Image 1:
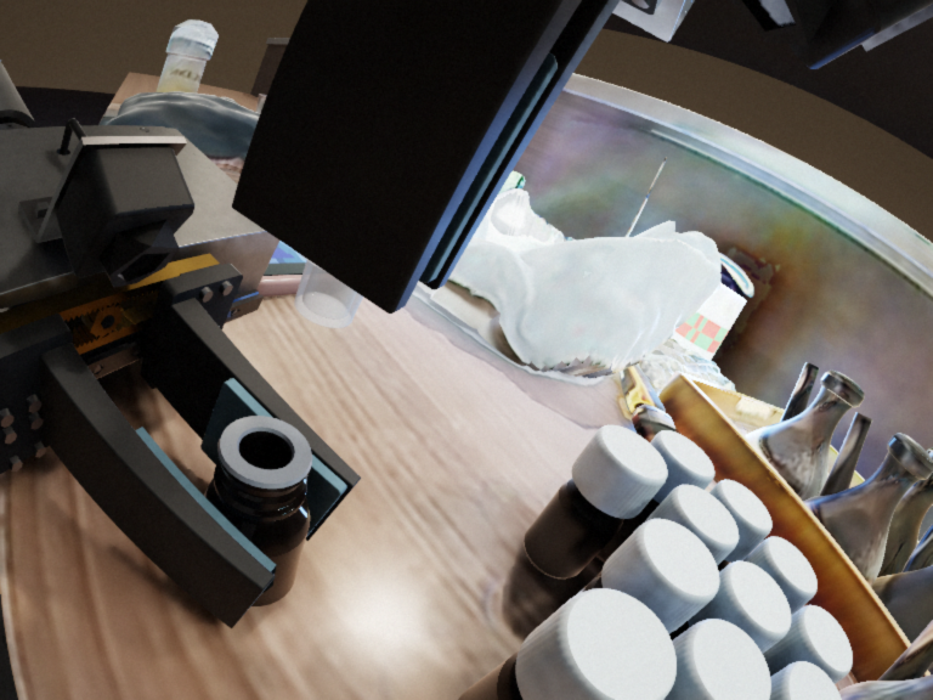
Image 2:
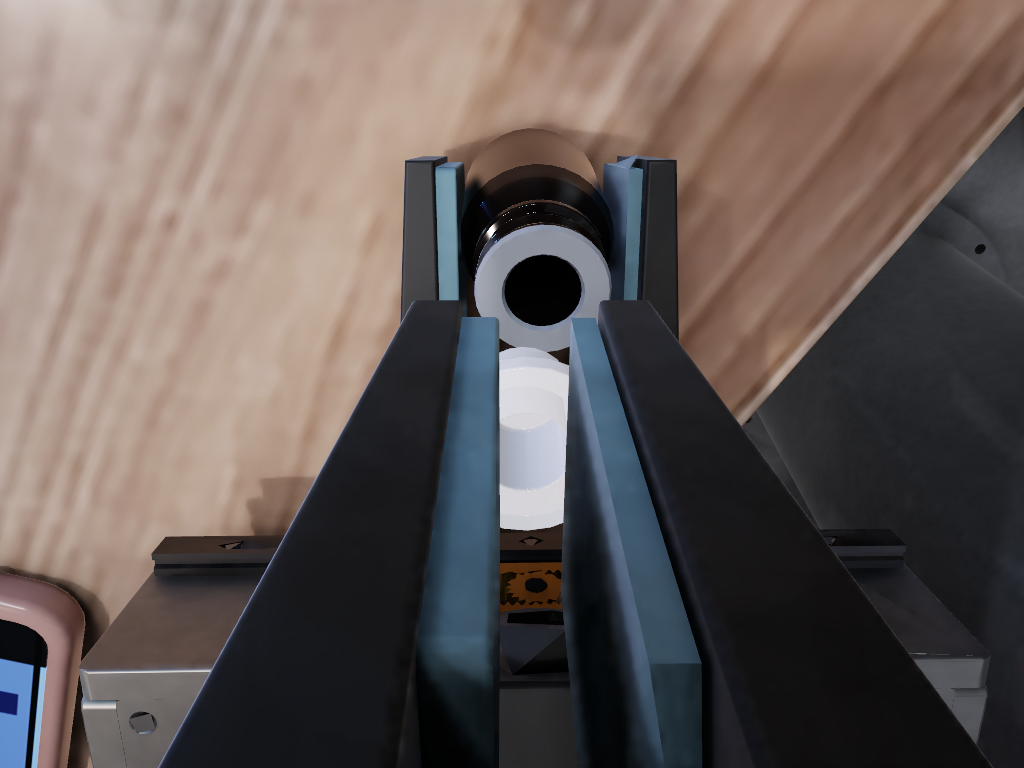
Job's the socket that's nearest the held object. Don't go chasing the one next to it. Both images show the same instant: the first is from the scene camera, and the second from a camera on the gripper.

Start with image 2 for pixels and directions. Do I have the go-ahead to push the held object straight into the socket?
Not yet. Swing the held object's tail end 4° further from the camera, pivoting on its leading end. Move the held object 4 mm to the right and 3 mm further from the camera. Then guide it straight in.
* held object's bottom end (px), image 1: (323, 310)
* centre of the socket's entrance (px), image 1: (266, 447)
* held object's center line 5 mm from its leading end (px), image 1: (333, 284)
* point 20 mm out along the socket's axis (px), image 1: (283, 363)
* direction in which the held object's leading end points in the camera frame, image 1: [-0.46, 0.79, 0.41]
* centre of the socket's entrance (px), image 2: (543, 293)
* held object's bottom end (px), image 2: (522, 390)
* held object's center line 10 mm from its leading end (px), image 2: (525, 439)
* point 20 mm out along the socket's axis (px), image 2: (552, 363)
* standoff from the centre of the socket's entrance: 31 mm
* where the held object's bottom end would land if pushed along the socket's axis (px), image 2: (515, 275)
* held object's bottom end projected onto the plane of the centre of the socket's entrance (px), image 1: (288, 445)
